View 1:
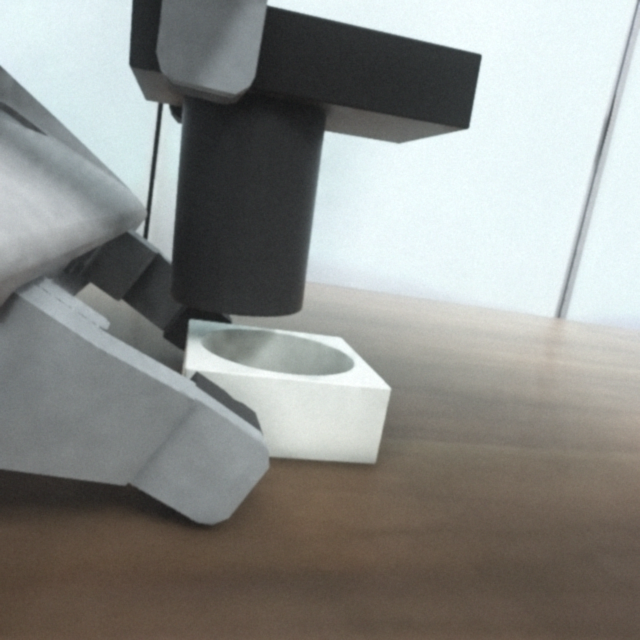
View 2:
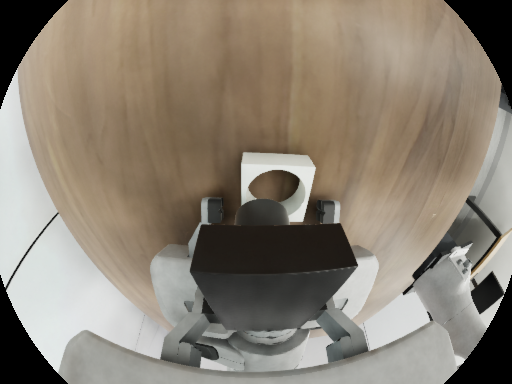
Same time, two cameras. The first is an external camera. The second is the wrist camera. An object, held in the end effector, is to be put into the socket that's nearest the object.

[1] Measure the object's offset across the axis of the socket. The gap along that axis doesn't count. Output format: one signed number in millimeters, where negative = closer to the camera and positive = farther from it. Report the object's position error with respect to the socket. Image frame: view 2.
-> 10.3
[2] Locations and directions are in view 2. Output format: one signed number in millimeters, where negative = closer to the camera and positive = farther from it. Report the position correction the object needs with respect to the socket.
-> -10.3
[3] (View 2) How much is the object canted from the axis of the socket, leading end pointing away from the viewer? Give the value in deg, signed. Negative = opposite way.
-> -3
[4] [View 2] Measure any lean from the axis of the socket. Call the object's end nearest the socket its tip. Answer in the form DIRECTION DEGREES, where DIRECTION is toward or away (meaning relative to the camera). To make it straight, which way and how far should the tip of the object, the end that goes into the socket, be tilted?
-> away 3
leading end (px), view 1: (237, 301)
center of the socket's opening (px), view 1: (278, 349)
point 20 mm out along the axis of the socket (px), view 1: (291, 275)
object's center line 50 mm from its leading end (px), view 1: (256, 110)
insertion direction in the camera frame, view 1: [-0.17, 0.97, 0.19]
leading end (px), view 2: (261, 218)
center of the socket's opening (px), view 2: (276, 196)
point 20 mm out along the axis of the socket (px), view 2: (279, 216)
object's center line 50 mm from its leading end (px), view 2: (265, 287)
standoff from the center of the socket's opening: 9.6 mm
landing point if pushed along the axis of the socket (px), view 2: (261, 209)
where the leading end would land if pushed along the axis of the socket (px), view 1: (231, 335)
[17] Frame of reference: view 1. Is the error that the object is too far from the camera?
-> Yes
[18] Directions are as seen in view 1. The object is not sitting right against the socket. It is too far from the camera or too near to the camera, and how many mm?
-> Too far from the camera, by 7.7 mm.
